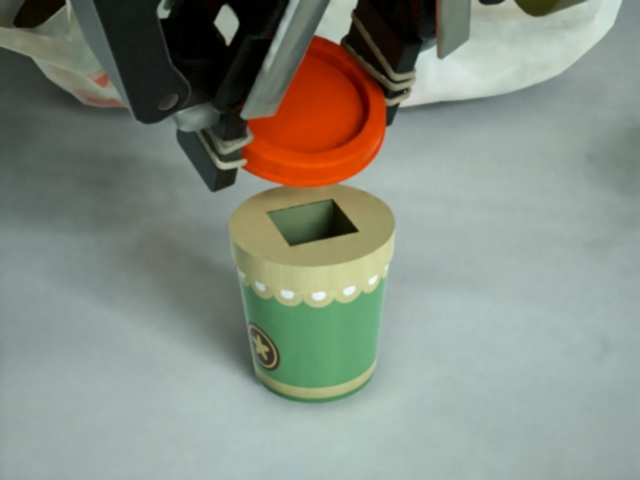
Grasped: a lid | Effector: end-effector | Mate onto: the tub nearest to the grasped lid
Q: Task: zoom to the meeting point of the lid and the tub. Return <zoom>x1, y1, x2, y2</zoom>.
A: <zoom>100, 0, 440, 340</zoom>
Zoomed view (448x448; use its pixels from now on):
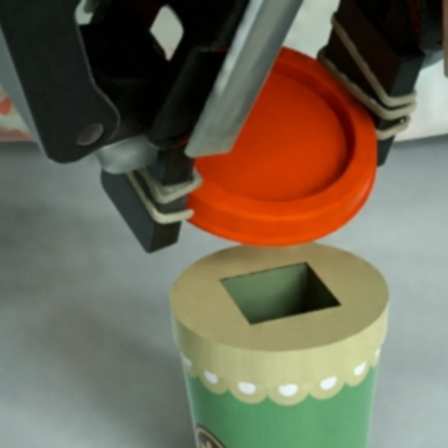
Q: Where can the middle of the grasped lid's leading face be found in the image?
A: (255, 148)
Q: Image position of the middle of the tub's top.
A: (279, 292)
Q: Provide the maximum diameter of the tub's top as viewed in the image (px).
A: 217
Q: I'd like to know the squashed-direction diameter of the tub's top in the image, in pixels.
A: 110
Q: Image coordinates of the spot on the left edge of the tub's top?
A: (169, 295)
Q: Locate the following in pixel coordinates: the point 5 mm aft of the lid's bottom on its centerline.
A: (260, 132)
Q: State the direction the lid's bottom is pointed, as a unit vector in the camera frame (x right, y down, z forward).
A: [-0.20, 0.56, 0.81]
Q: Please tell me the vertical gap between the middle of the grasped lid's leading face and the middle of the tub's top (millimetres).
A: 27.0
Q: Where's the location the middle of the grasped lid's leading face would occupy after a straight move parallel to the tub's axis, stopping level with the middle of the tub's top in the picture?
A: (259, 260)
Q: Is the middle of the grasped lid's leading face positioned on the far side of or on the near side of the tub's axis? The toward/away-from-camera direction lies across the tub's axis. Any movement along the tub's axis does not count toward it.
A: Far side
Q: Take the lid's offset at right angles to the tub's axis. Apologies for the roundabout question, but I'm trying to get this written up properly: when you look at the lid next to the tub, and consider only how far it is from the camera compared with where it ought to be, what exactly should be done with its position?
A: Move it closer to the camera
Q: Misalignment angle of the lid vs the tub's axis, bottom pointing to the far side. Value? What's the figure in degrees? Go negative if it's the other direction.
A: +24.5
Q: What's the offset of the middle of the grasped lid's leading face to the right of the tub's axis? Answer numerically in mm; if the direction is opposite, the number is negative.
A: -4.1
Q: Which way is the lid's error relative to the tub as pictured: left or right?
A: Left
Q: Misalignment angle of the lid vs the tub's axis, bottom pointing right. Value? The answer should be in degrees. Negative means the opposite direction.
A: -11.6
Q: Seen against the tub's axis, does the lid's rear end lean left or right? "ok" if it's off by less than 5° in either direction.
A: Right
